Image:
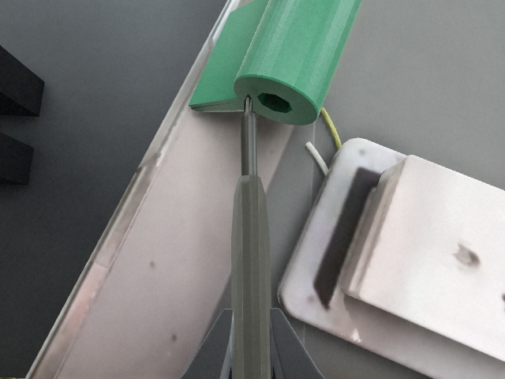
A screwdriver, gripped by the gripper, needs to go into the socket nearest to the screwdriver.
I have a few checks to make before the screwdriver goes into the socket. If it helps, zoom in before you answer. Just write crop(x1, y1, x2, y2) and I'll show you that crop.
crop(180, 50, 320, 190)
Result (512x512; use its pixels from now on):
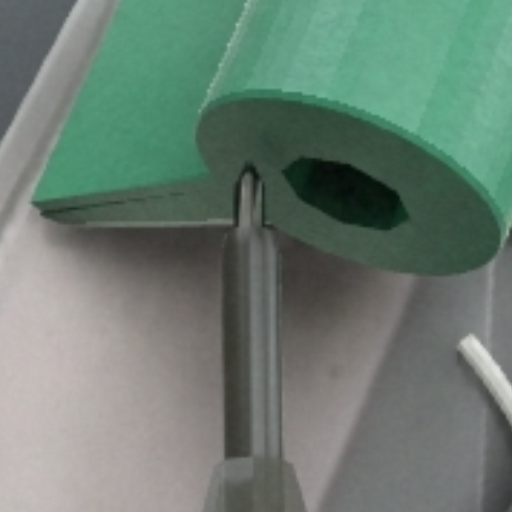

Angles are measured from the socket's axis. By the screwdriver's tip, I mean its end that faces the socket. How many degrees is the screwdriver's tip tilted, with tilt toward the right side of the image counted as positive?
-22°

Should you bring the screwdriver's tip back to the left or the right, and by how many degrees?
The right, 22°

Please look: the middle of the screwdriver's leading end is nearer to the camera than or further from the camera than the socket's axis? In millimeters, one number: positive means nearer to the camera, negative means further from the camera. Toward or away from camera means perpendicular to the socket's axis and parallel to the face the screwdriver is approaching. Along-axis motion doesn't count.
0.1

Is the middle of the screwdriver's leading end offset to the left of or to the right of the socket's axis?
Left

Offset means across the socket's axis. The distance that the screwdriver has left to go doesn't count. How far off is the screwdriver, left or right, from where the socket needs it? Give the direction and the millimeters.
9.9 mm left

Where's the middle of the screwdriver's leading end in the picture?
(248, 156)

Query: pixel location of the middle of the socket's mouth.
(345, 195)

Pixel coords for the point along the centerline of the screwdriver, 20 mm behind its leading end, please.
(251, 358)

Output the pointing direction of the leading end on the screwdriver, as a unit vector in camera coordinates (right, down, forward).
[-0.02, -0.98, 0.17]

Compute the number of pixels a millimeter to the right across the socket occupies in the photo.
10.4

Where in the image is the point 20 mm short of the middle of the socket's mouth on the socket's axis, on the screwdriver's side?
(269, 382)

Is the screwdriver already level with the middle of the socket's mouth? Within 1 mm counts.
Yes

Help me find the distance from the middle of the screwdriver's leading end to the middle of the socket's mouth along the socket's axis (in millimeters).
0.4 mm

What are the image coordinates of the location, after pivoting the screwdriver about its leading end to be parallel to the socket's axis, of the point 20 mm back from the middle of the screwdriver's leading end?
(169, 344)
